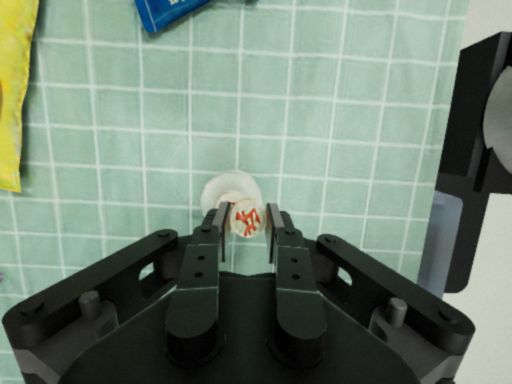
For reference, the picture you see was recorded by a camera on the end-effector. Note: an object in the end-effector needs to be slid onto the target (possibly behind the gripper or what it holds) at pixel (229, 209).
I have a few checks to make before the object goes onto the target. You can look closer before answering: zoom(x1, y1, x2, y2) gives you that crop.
zoom(180, 160, 300, 280)
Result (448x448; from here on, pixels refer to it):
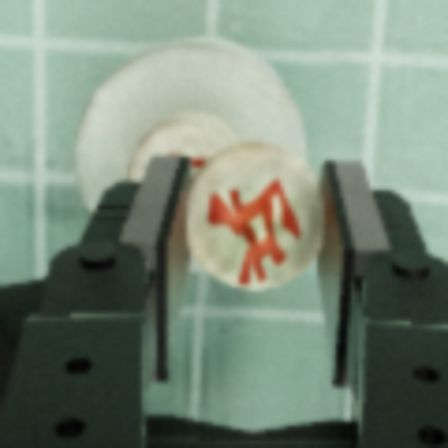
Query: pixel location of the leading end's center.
(255, 206)
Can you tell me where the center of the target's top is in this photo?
(184, 182)
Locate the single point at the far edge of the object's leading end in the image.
(239, 271)
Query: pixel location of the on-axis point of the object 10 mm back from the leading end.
(255, 222)
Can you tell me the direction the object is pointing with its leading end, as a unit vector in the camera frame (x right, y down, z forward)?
[-0.03, -0.16, 0.99]
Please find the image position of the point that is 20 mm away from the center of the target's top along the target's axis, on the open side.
(173, 210)
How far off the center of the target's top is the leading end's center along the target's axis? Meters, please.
Unclear from this far: roughly 0.0140 to 0.0340 m. A closer look would settle it.
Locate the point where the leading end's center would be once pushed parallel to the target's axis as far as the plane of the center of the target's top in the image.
(259, 168)
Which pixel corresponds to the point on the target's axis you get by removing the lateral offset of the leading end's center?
(168, 223)
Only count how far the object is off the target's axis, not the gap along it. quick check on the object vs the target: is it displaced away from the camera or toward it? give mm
toward the camera, 7.0 mm
